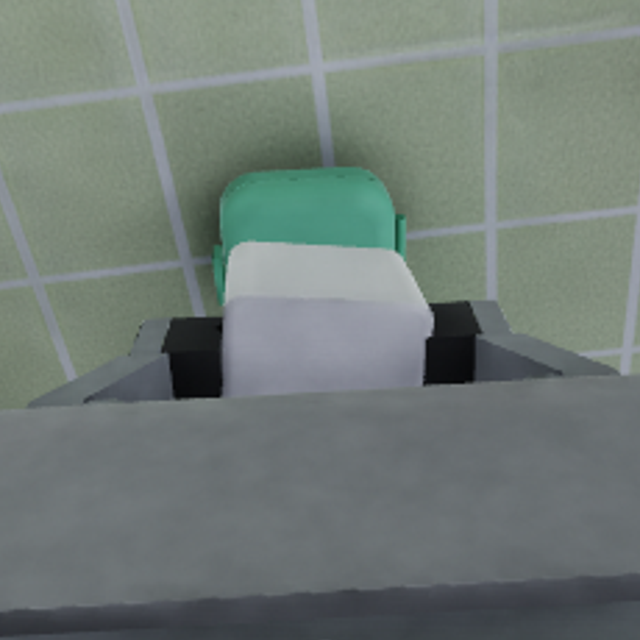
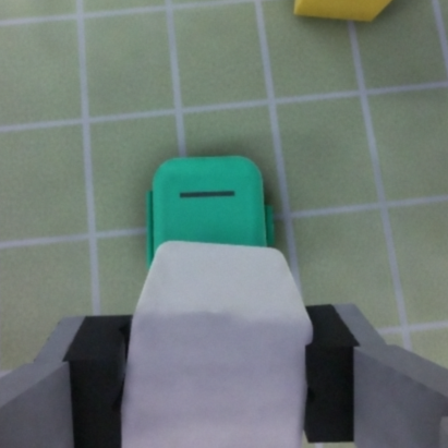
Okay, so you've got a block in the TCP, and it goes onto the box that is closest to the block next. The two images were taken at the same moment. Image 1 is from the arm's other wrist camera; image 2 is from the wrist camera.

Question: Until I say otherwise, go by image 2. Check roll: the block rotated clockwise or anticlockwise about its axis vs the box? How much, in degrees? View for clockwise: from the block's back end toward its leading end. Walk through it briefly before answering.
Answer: Across its leading end, its midline runs from x=150, y=300 to x=278, y=309
Matched to the box, that would run from x=150, y=308 to x=279, y=301
So it's rolled about 7° clockwise
Answer: clockwise, 7°
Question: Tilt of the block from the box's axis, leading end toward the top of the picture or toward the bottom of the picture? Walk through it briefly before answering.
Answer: Leading end at x=215, y=305
30 mm back along its center line: x=224, y=385
If it were straight, that would be at x=218, y=351
The difference has a component of 35.6 px toward the bottom of the picture
At about 6.1 px/mm, that's 35.6 / 6.1 = 5.8 mm
Its back end leans asin(5.8 / 30) = 11° that way, so its leading end points toward the top of the picture
Answer: up
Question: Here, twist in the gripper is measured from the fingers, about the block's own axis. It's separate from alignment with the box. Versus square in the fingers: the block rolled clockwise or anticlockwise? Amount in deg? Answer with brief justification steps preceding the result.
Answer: Across its leading end, its midline runs from x=150, y=300 to x=278, y=309
Square in the fingers, that would run from x=150, y=308 to x=279, y=301
So it's rolled about 7° clockwise
Answer: clockwise, 7°
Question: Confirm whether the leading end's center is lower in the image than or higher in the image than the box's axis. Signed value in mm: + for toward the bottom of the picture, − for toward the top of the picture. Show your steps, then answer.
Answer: Leading end at x=215, y=305, box at x=208, y=230
Gap along the axis ≈ 32.3 mm
Pushed straight on, it lands at x=213, y=279
Its miss has a component of 48.3 px toward the bottom of the picture
Scale that way ≈ 3.03 px/mm
Offset = 48.3 / 3.03 = 15.9 mm
Answer: +15.9
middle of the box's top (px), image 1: x=313, y=290
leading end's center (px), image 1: x=312, y=319
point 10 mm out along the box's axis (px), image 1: x=315, y=315
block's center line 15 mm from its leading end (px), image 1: x=312, y=356
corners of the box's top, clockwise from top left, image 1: x=227, y=210, x=388, y=199, x=388, y=359, x=248, y=369
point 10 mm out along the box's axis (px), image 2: x=209, y=233
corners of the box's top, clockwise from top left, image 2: x=156, y=166, x=255, y=162, x=264, y=298, x=159, y=303
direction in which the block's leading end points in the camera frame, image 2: [-0.04, -0.03, 1.00]
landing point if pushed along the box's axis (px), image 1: x=306, y=232
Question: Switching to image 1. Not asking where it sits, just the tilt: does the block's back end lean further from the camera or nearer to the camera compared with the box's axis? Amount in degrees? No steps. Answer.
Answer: nearer, 11°
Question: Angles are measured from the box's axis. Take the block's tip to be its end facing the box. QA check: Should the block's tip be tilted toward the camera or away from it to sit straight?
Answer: The tip should be tilted 11° toward the camera.
